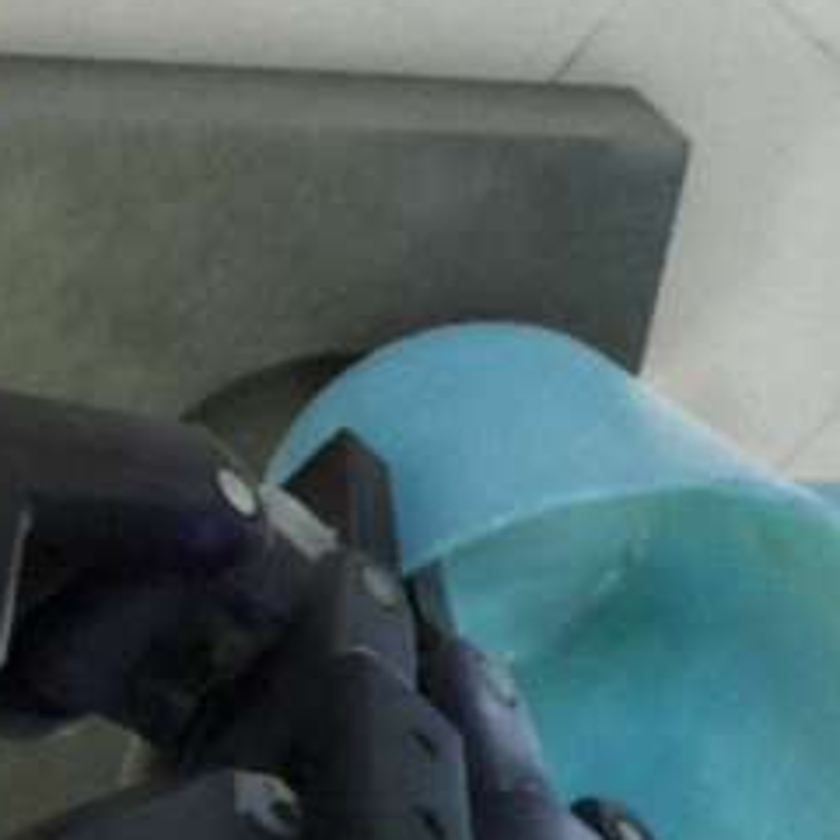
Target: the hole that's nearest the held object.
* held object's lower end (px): [458, 492]
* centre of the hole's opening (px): [328, 532]
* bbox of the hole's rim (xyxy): [114, 352, 526, 691]
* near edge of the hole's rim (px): [267, 366]
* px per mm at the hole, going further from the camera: 4.2
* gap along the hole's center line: 23 mm
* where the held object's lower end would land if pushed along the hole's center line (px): [425, 415]
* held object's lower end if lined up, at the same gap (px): [351, 618]

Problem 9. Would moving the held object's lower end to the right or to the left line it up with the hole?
left

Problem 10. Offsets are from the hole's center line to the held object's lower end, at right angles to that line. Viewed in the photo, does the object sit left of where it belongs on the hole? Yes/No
No

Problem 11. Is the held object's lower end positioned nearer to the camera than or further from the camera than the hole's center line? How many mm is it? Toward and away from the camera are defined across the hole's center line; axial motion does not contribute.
nearer, 18 mm

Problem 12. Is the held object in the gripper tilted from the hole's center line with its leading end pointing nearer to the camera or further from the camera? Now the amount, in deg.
0°
